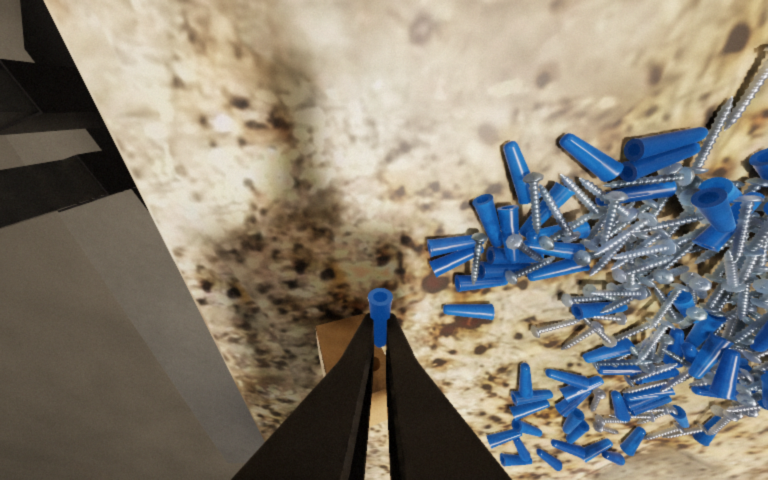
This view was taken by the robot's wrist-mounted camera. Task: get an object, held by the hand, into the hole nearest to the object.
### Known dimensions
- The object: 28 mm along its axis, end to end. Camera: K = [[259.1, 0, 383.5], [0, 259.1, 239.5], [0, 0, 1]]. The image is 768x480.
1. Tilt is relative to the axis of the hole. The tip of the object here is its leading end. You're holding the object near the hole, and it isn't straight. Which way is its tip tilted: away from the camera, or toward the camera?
away

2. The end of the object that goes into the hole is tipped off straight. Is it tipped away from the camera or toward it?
away

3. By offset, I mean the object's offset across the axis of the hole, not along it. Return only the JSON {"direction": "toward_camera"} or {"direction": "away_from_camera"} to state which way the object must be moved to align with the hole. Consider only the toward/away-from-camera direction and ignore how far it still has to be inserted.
{"direction": "away_from_camera"}

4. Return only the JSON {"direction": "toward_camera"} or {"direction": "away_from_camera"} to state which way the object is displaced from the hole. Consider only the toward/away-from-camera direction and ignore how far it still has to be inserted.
{"direction": "toward_camera"}

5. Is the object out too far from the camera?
No

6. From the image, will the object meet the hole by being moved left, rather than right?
Yes

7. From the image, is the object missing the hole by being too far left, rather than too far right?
No
